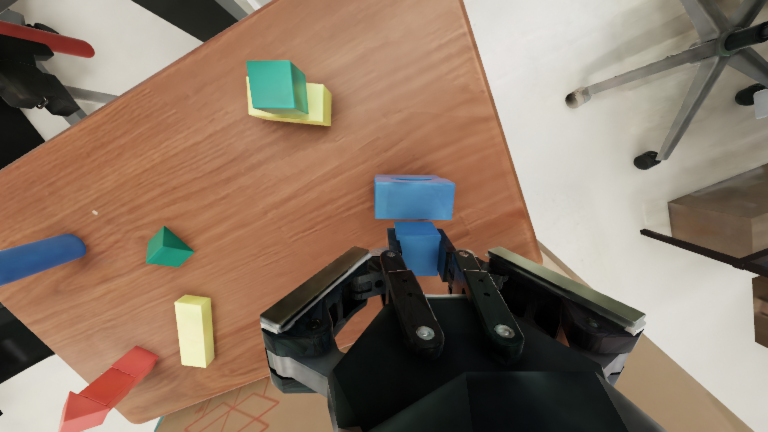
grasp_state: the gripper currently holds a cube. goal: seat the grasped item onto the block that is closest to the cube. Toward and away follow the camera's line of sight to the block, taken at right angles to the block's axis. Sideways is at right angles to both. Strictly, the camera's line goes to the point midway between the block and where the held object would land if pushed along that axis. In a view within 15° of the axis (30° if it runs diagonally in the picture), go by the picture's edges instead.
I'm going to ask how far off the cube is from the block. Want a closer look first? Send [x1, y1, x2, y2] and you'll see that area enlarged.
[330, 130, 530, 330]
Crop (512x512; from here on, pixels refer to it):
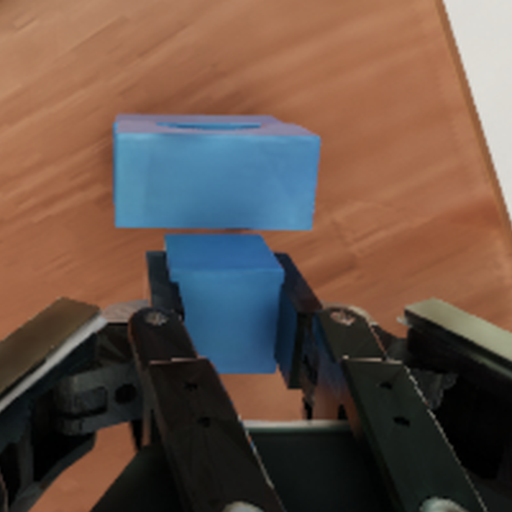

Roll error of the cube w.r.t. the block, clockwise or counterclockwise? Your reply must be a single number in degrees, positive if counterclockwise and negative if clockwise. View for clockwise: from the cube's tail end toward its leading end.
1

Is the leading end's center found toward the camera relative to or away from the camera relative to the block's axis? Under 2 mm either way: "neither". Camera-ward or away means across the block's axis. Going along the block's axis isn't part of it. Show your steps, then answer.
Leading end at x=210, y=279, block at x=215, y=183
Gap along the axis ≈ 4.8 mm
Pushed straight on, it lands at x=208, y=273
Its miss has a component of 82.7 px away from the camera
Scale that way ≈ 3.12 px/mm
Offset = 82.7 / 3.12 = 26.5 mm
So: Away

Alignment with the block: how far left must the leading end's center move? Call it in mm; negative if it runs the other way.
-11.7

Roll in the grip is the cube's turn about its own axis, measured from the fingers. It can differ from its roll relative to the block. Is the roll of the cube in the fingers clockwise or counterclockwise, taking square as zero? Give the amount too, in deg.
Counterclockwise, 1 degree

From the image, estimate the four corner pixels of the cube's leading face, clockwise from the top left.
x=163, y=233, x=260, y=233, x=254, y=323, x=161, y=324

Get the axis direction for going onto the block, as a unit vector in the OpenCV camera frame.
[0.01, -0.28, 0.96]

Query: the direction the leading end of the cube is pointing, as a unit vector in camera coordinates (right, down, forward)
[-0.03, -0.31, 0.95]

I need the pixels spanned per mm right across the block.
3.4

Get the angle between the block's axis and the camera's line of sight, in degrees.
14 degrees

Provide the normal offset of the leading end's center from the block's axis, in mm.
29.0 mm
